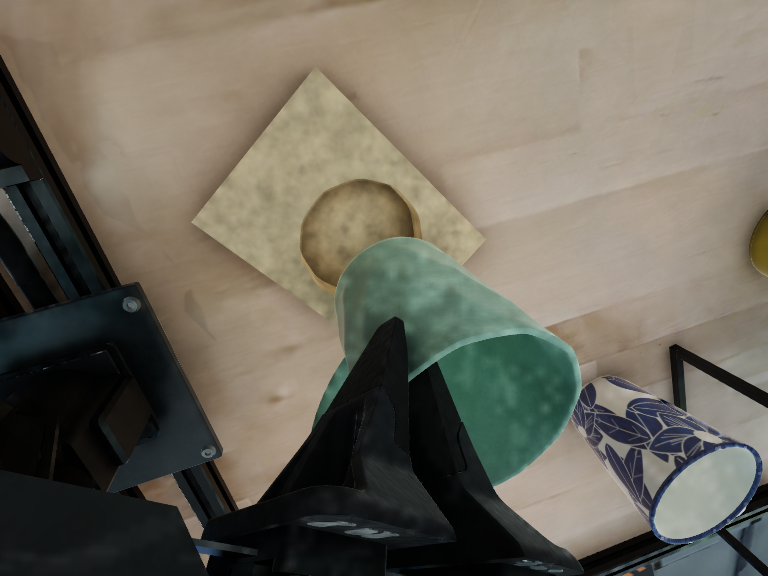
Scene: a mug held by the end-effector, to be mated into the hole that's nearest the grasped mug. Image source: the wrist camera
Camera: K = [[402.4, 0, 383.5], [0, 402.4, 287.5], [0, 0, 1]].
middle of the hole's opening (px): (362, 243)
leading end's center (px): (394, 292)
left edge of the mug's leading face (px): (334, 299)
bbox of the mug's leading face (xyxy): [335, 236, 449, 341]
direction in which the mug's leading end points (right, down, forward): [-0.29, -0.48, 0.83]
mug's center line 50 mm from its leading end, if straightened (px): (420, 331)
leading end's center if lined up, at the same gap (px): (369, 252)
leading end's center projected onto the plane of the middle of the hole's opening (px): (386, 281)

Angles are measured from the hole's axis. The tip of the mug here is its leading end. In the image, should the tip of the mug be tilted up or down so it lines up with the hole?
down

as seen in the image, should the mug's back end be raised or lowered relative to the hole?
it should be raised.

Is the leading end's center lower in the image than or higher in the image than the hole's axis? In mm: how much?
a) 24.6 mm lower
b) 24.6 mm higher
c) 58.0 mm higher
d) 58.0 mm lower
a

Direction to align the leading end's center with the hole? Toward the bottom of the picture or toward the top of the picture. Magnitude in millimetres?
up, 24.6 mm

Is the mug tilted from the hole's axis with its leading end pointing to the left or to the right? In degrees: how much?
left, 4°

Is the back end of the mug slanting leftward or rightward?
It slants rightward.
